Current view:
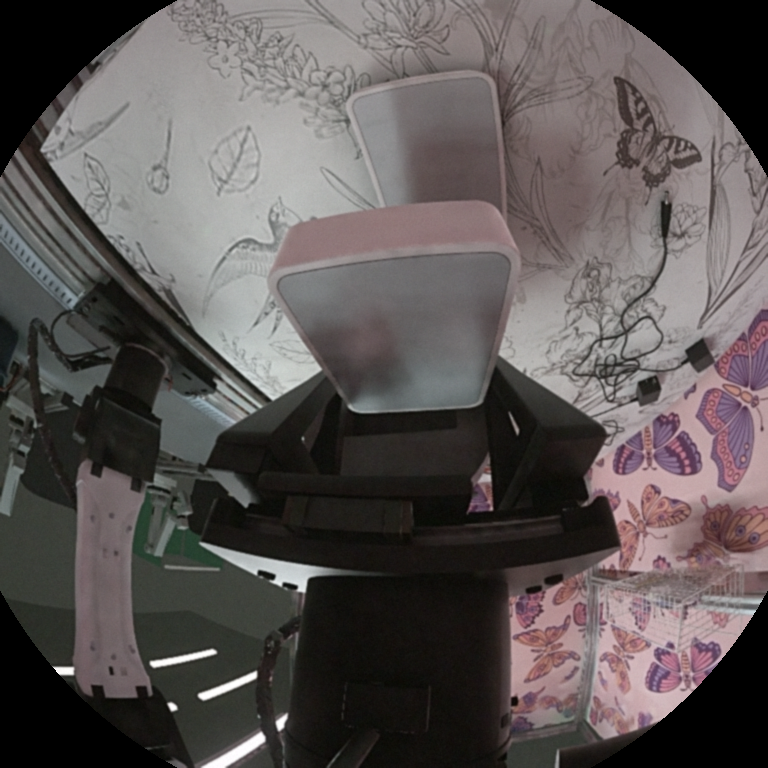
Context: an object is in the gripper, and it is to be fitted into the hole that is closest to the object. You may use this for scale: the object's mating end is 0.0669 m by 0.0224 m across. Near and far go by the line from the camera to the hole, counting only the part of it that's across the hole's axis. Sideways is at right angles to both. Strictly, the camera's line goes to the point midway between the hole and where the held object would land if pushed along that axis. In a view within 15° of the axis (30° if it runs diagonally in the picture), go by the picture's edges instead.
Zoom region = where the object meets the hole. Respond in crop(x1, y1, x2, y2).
crop(300, 180, 610, 490)
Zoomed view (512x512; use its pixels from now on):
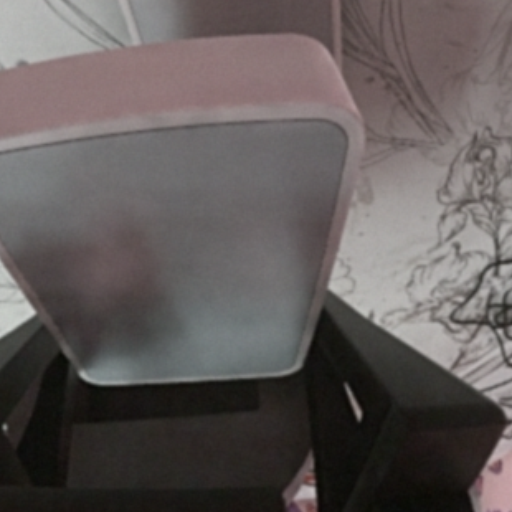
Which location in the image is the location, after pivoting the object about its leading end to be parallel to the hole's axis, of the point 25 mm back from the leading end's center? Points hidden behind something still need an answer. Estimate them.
[175, 308]
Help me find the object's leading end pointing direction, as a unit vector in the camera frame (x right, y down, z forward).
[0.17, 0.44, 0.88]
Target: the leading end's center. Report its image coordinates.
[191, 349]
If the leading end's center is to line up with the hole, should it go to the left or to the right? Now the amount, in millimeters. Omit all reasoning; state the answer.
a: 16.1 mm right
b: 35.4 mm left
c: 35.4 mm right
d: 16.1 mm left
d
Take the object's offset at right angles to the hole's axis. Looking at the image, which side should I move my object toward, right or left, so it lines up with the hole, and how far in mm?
Left, 16.1 mm
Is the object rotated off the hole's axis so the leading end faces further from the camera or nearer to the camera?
further
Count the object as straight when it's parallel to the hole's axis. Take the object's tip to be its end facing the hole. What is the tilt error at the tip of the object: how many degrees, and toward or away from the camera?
5° away from the camera
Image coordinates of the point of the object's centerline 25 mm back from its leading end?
[185, 311]
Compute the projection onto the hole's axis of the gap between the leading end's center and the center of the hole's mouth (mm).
17.6 mm
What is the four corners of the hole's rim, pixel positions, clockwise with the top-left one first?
[62, 356], [253, 336], [259, 410], [56, 425]
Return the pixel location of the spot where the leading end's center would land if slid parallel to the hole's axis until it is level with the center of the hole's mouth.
[200, 372]
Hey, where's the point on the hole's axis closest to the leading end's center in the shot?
[140, 360]
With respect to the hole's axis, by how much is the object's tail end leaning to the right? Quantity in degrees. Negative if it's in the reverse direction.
4
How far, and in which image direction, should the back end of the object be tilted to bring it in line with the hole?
4° to the left
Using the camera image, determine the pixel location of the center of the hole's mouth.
[153, 381]
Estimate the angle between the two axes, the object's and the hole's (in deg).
7°
